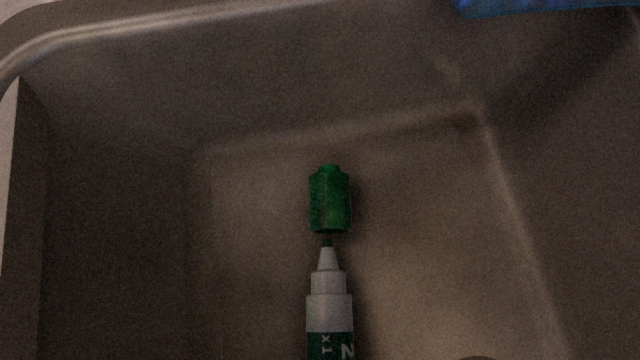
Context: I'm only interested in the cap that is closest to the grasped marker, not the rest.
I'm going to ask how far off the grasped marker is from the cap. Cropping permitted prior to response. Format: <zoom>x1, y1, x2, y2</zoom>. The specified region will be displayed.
<zoom>280, 220, 390, 330</zoom>
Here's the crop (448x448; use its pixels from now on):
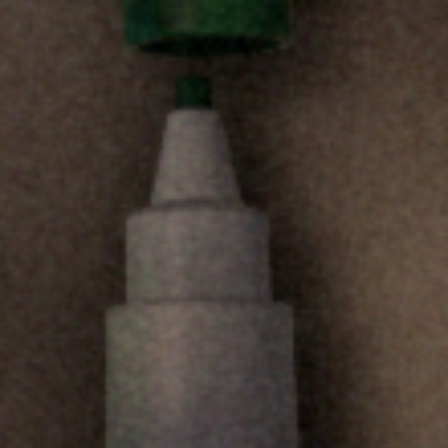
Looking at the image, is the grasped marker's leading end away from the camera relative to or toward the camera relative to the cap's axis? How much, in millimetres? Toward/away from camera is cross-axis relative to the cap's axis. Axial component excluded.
Hard to tell from this view: probably between 2.0 mm toward and 11.0 mm away. I'd look again from closer, or from another side.
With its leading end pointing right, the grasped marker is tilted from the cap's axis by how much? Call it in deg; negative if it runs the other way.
0.4
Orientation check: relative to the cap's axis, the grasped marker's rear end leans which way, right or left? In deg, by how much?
0.4° left
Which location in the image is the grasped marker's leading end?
(192, 77)
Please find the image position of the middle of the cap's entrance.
(208, 46)
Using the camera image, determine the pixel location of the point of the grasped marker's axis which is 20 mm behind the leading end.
(198, 285)
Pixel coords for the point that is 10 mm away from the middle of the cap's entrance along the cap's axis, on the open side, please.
(212, 149)
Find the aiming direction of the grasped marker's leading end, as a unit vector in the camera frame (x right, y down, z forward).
[-0.02, -0.92, 0.39]
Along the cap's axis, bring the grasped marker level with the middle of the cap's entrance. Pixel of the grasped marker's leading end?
(192, 50)
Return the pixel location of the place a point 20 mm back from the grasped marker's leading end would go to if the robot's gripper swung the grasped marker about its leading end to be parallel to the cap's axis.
(199, 286)
